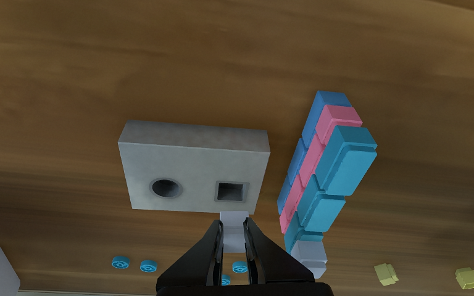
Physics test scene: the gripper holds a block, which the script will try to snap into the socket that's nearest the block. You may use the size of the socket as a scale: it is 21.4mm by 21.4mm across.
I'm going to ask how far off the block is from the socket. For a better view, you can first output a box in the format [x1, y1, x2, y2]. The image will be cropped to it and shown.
[160, 160, 280, 280]
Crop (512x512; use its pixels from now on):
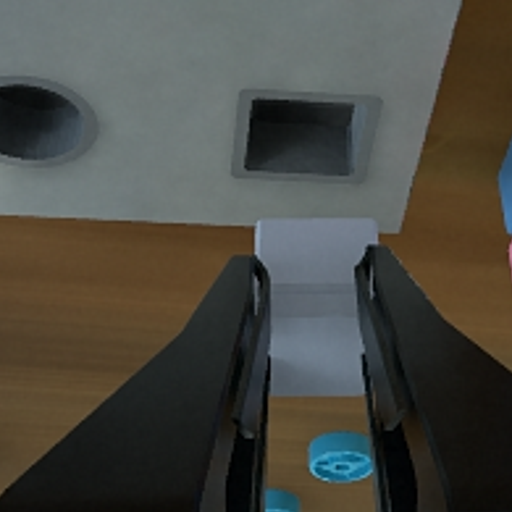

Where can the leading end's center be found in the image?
(315, 263)

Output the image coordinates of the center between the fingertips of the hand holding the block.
(316, 293)

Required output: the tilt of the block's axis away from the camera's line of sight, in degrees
43

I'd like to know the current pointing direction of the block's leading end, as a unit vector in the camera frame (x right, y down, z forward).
[-0.03, -0.46, 0.89]

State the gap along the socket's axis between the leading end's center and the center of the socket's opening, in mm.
28.4

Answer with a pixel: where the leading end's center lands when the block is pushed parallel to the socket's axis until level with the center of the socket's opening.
(312, 132)

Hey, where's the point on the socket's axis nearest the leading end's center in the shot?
(306, 269)

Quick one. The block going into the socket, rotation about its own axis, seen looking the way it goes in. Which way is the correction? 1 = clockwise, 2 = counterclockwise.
1

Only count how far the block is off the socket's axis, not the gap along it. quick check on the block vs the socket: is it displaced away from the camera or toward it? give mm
toward the camera, 1.7 mm

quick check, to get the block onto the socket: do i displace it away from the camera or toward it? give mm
away from the camera, 1.7 mm

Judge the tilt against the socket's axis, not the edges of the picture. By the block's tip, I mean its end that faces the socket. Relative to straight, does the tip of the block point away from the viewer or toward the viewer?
away
